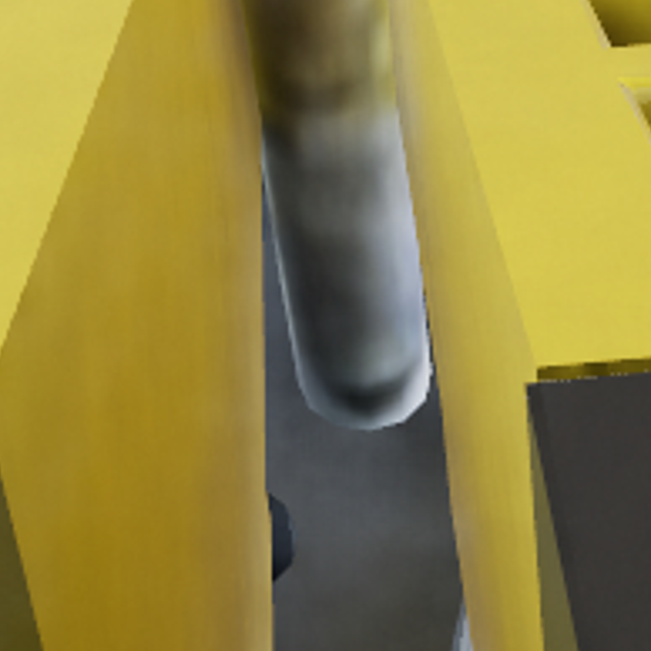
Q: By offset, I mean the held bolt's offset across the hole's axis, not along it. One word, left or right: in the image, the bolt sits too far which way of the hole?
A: right
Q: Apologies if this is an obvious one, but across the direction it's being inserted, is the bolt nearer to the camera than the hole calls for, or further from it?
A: further
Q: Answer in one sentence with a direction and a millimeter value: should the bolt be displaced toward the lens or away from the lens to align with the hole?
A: It should be displaced 1.9 mm toward the lens.
